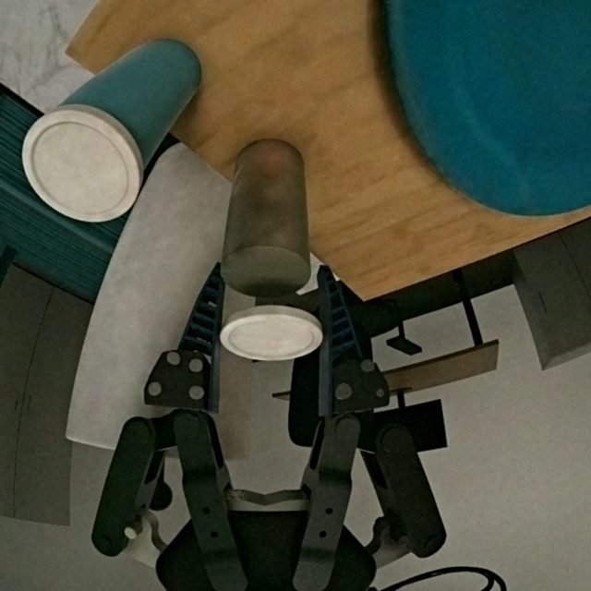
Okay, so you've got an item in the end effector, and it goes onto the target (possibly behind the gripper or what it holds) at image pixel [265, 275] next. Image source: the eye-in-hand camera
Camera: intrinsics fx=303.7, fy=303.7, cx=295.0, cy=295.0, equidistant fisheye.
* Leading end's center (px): (271, 331)
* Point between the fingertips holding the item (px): (272, 266)
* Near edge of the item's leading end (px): (272, 303)
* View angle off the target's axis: 56 degrees
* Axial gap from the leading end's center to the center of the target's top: 20.8 mm
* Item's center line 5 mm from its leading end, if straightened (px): (271, 342)
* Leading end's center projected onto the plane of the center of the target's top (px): (271, 288)
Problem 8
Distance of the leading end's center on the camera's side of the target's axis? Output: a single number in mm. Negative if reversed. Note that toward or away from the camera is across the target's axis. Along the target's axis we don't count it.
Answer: -10.3
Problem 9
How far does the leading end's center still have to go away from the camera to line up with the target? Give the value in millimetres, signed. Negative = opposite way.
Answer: -10.3
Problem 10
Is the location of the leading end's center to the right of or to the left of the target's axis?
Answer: Right
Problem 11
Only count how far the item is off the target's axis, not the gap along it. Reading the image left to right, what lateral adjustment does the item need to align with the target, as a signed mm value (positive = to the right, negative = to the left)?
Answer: -2.8 mm
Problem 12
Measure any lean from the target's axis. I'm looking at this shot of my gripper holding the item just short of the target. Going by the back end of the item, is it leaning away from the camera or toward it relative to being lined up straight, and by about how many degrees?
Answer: Toward the camera, 4°
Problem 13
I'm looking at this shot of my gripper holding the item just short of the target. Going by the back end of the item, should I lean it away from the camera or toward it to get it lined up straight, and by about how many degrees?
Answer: Away from the camera, 4°
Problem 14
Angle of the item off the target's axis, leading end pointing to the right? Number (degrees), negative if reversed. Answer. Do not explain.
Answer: 0
